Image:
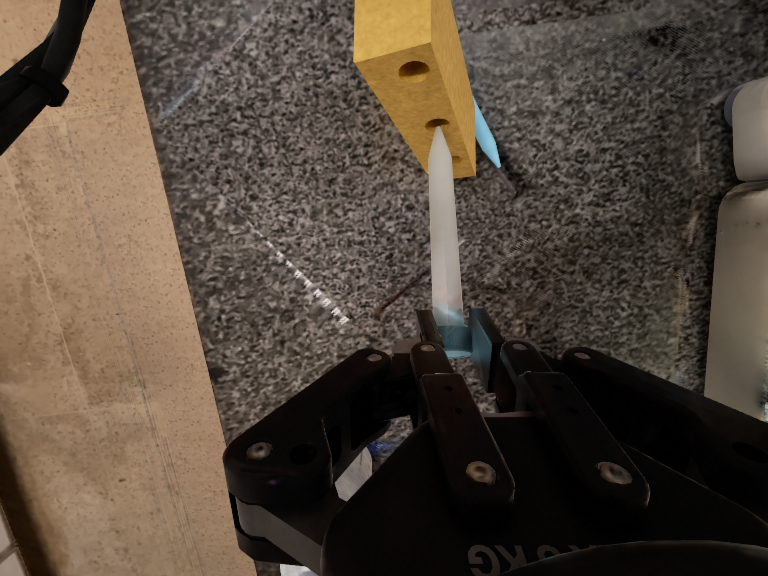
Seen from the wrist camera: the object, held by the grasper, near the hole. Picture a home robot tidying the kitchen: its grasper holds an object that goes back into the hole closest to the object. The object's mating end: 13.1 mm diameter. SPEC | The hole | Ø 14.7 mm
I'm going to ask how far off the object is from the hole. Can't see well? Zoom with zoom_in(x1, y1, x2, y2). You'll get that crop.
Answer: zoom_in(360, 110, 500, 250)
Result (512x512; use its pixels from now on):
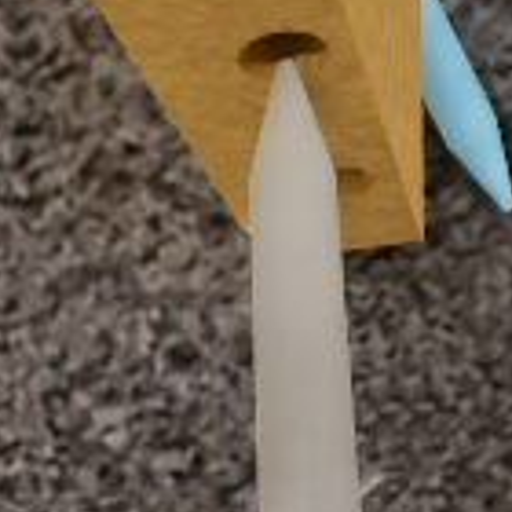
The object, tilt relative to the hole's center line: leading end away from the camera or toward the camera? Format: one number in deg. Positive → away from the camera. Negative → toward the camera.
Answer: +15
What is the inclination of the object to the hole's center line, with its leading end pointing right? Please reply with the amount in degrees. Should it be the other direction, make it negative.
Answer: -2
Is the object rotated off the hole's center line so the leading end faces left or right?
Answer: left
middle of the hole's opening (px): (284, 57)
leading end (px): (285, 66)
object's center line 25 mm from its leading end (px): (292, 192)
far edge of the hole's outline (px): (284, 81)
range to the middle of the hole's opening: 23.5 cm
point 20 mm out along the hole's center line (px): (284, 176)
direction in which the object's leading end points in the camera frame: [0.01, -0.94, 0.35]
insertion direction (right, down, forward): [0.01, -1.00, 0.09]
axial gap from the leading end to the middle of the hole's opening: 2 mm
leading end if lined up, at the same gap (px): (284, 66)
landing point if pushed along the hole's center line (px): (285, 56)
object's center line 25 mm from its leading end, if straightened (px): (285, 216)
